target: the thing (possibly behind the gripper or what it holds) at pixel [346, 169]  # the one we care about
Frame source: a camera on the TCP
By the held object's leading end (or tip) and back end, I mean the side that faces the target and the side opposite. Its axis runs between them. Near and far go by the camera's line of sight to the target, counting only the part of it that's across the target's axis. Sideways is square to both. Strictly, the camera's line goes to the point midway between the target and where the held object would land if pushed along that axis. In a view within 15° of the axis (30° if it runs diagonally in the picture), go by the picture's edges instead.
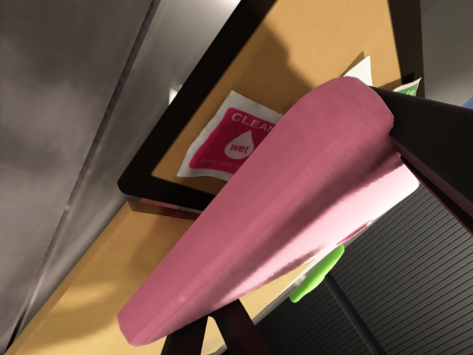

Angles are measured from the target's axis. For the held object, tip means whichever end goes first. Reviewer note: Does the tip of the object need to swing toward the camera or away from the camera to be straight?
The tip needs to swing 10.3° away from the camera.
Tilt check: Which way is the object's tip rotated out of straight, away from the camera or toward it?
The tip is rotated 10.3° toward the camera.
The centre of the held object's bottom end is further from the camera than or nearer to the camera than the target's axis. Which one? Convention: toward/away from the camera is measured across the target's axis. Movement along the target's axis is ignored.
Nearer
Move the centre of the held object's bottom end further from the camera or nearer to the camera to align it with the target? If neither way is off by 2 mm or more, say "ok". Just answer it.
Further
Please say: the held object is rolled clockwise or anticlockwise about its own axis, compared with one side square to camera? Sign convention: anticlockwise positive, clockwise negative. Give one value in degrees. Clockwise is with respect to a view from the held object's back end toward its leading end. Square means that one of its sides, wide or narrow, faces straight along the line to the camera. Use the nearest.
19.1
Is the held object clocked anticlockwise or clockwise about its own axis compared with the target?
Anticlockwise
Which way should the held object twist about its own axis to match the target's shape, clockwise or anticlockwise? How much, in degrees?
Clockwise, 6.9°
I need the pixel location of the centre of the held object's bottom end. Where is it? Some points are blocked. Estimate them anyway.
[326, 215]
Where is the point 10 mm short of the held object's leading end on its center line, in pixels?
[339, 232]
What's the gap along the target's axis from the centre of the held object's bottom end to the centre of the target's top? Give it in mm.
19.8 mm
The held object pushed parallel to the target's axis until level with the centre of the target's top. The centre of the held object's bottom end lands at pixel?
[304, 187]
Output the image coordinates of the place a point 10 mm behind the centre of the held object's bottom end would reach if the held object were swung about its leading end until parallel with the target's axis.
[339, 231]
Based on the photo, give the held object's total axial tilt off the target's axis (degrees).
10.7°
